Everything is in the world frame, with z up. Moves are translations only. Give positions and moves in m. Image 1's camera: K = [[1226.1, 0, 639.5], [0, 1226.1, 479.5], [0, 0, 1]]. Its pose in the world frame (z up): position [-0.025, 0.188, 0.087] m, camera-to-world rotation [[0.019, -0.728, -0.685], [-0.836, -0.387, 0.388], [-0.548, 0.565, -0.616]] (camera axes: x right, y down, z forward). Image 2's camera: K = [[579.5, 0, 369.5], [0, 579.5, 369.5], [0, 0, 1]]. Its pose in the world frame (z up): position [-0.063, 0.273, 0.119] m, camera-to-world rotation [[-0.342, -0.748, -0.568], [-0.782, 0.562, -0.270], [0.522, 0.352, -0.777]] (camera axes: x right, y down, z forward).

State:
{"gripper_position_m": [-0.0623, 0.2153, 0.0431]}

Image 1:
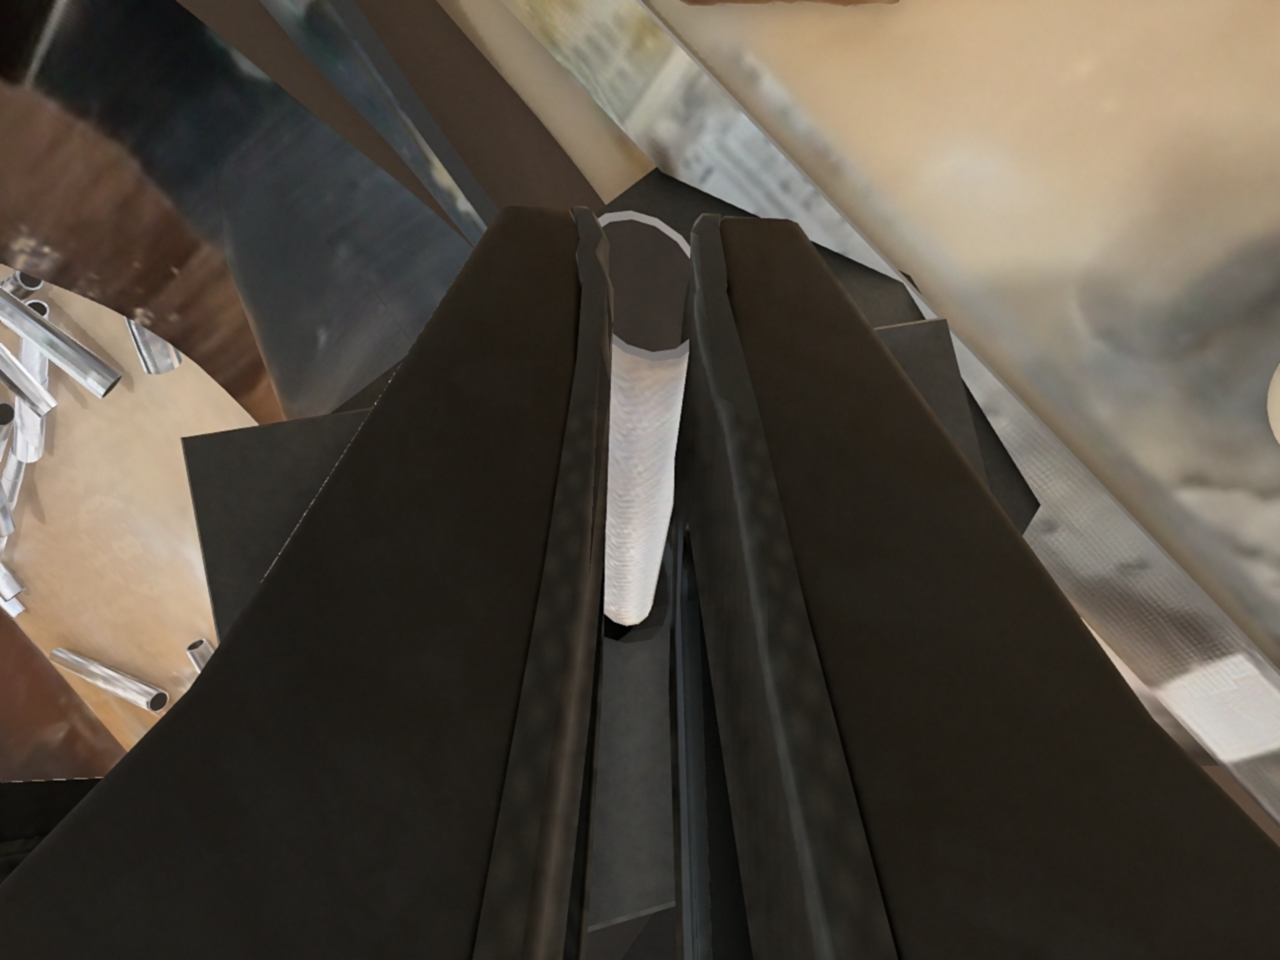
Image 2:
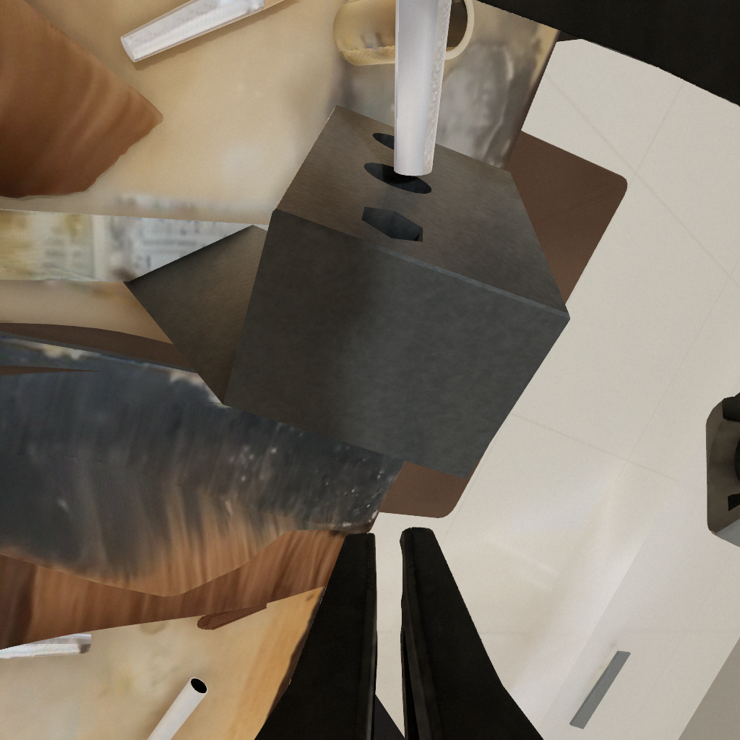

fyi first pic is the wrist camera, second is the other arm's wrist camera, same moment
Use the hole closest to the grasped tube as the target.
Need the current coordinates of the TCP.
[-0.0623, 0.2153, 0.0431]
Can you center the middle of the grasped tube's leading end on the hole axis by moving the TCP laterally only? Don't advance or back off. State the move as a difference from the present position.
[0.0011, 0.0005, -0.0018]
